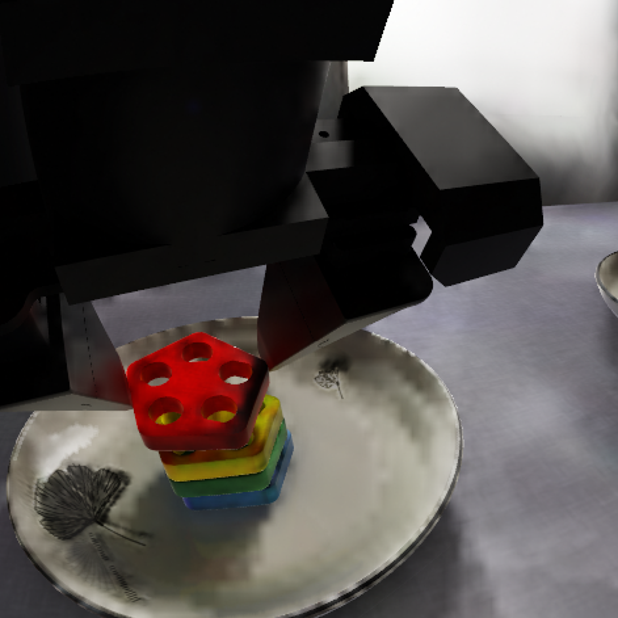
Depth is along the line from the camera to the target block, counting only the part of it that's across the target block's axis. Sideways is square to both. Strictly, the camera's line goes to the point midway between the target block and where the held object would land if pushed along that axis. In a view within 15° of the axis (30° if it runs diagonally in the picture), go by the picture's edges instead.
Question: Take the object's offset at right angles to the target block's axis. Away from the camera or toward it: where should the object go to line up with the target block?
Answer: Away from it
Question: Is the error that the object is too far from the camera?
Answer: No
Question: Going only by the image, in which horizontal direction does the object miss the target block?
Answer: Leftward
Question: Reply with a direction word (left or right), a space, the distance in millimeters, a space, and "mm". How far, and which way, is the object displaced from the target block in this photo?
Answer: left 3.0 mm
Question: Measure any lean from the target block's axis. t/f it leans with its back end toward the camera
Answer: true
